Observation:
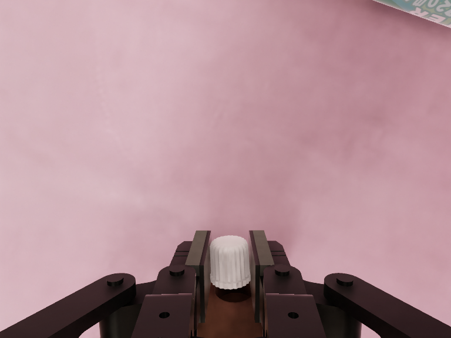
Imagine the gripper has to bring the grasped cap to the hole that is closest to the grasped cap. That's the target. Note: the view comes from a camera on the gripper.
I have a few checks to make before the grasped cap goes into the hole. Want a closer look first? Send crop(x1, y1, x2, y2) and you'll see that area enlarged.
crop(180, 218, 300, 338)
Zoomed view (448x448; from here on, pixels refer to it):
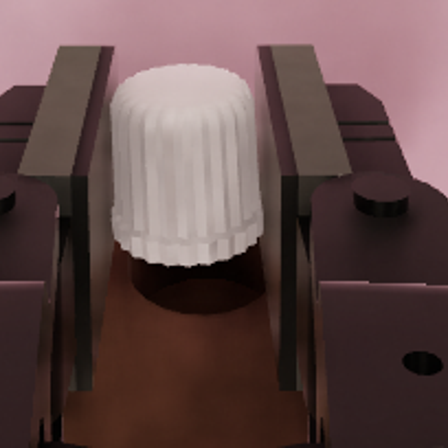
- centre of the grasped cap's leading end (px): (188, 226)
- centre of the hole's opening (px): (203, 260)
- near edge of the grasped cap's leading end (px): (189, 267)
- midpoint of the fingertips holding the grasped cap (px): (186, 145)
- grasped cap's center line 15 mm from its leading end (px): (182, 102)
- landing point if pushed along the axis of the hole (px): (191, 290)
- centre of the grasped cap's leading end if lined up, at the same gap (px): (200, 198)
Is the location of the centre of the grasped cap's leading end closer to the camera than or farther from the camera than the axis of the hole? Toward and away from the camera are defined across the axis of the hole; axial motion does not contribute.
closer
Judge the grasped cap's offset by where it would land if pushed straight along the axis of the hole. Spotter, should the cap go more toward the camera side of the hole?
No
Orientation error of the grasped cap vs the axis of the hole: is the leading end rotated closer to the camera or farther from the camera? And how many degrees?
closer, 10°
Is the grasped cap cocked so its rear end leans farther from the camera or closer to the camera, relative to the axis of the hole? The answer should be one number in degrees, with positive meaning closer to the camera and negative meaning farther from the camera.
-10
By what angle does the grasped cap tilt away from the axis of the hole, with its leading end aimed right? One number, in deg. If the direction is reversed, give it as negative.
0
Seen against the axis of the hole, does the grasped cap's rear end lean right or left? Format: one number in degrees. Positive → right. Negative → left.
0
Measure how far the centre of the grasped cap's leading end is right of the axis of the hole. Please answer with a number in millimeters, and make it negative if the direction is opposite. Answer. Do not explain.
-1.5
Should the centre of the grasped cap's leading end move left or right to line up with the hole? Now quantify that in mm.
right, 1.5 mm
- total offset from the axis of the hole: 5.3 mm
